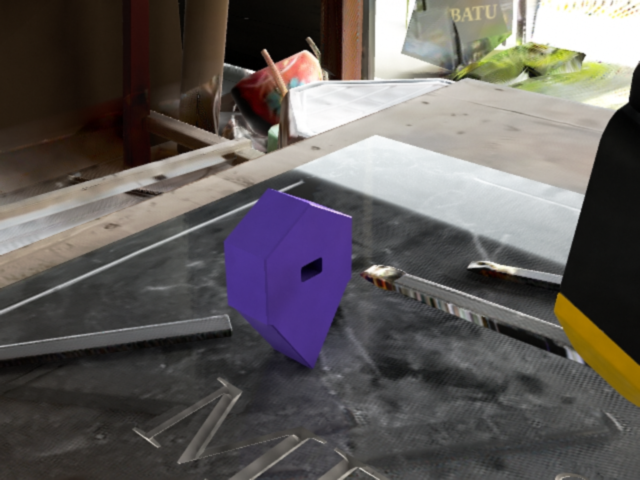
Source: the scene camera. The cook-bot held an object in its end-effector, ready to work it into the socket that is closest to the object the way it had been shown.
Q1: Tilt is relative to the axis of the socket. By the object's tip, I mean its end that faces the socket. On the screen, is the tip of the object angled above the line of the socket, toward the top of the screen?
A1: No

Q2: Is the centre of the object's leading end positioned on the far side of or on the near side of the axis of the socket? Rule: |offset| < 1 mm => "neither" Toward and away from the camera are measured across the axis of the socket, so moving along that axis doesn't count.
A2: Far side

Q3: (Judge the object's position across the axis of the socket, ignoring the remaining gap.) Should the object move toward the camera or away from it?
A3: toward

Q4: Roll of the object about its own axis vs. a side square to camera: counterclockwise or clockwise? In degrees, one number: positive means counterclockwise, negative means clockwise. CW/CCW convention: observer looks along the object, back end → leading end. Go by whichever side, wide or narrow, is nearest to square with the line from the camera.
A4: 35.6
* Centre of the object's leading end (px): [366, 270]
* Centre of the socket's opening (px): [311, 269]
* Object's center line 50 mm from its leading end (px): [531, 330]
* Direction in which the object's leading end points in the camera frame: [-0.76, -0.27, 0.59]
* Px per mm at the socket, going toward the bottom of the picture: 3.5
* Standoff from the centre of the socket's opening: 16 mm
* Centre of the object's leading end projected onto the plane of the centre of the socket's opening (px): [324, 252]
